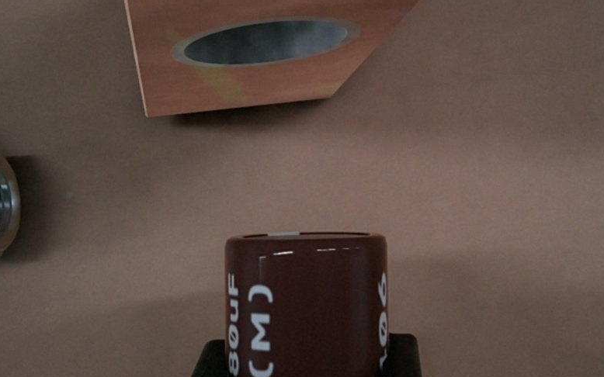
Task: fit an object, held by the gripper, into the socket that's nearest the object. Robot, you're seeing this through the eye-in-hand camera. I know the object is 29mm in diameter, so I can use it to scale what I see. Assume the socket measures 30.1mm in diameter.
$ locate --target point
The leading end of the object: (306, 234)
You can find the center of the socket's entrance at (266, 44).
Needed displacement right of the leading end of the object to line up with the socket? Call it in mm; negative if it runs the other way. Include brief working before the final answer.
Leading end at (306, 234), socket at (266, 44)
Gap along the axis ≈ 35.7 mm
Pushed straight in, it lands at (279, 41)
Its miss has a component of 12.9 px right
Scale that way ≈ 5.45 px/mm
Offset = 12.9 / 5.45 = 2.4 mm
Answer: -2.4

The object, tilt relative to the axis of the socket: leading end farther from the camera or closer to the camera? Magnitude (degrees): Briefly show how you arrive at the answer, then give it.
If it were straight, the object would be seen about 89° from end-on
It's seen about 93° from end-on
Its back end leans 93 - 89 = 4° farther from the camera, so its leading end points closer to the camera
Answer: 4° closer

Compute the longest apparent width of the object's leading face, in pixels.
162

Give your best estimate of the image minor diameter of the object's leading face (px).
8

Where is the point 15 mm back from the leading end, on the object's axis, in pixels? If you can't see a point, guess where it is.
(307, 319)

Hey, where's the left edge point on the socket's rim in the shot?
(184, 54)

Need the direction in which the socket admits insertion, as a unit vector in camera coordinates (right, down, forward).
[-0.15, -0.98, 0.12]

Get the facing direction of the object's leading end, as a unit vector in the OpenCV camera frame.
[-0.02, -1.00, 0.07]

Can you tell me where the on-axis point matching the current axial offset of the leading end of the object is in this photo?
(293, 236)
